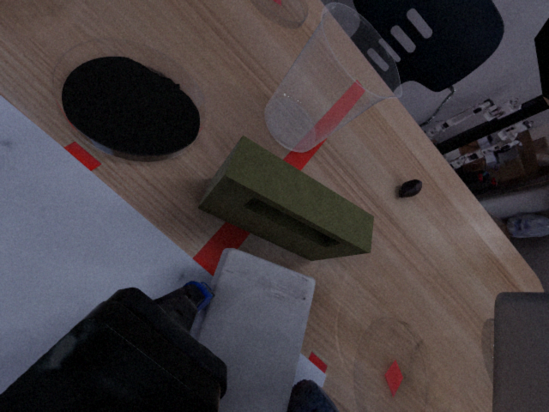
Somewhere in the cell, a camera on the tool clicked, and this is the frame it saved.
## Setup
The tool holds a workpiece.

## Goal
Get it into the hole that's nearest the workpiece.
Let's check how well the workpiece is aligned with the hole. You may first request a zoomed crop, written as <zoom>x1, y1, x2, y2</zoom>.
<zoom>80, 102, 390, 412</zoom>
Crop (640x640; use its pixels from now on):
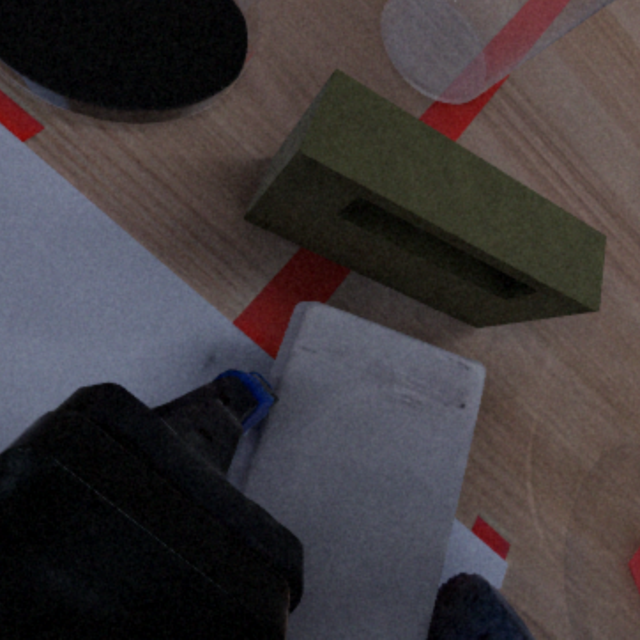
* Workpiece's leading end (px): x=398, y=332
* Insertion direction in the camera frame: [0.27, -0.85, 0.45]
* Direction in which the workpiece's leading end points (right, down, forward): [0.29, -0.89, 0.35]
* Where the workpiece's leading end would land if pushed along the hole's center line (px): x=419, y=257
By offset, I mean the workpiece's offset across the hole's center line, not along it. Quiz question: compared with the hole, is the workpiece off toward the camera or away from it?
Away from it
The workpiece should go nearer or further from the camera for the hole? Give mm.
Nearer, 7.4 mm.
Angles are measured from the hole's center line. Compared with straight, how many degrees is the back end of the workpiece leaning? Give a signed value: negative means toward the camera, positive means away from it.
+6°
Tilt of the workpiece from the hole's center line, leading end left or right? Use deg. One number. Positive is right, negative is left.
1
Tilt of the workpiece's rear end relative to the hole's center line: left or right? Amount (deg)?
1° left
